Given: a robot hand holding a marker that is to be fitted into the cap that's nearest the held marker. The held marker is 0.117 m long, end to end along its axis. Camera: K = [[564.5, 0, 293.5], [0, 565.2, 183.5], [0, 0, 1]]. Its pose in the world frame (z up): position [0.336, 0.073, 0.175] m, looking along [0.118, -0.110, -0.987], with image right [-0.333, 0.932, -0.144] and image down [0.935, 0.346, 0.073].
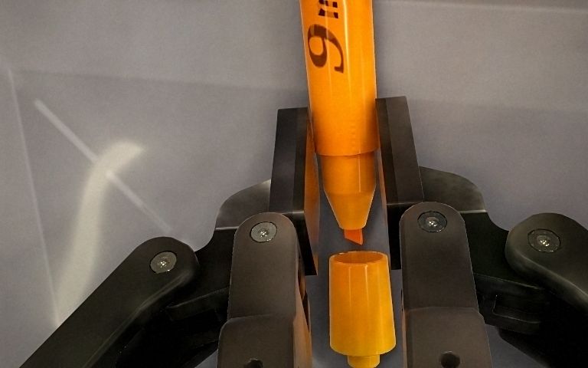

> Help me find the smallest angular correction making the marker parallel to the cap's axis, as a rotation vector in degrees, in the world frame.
[3, -8, -1]

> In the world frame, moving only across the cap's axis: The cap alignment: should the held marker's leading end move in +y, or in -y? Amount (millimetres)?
0.2 mm +y

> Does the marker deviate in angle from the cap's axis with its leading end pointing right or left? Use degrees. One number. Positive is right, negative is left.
1.1

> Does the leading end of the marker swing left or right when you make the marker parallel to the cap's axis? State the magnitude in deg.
1.1 deg left

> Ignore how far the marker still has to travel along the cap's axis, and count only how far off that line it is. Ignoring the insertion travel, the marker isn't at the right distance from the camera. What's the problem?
It's too close to the camera.

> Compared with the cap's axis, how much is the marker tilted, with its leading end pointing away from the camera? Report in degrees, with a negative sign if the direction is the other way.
8.7

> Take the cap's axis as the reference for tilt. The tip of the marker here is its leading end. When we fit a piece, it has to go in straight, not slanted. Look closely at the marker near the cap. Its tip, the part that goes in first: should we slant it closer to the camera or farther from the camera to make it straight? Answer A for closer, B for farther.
A

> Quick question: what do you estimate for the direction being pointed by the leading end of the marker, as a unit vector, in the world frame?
[0.90, 0.40, -0.19]
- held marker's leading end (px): [356, 243]
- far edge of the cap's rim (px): [357, 251]
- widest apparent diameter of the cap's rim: 49 px
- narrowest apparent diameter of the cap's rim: 12 px
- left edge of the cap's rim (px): [333, 258]
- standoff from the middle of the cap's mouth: 4.2 mm
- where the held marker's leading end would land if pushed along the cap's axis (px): [356, 258]
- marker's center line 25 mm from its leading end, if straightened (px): [351, 151]
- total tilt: 8.8 deg
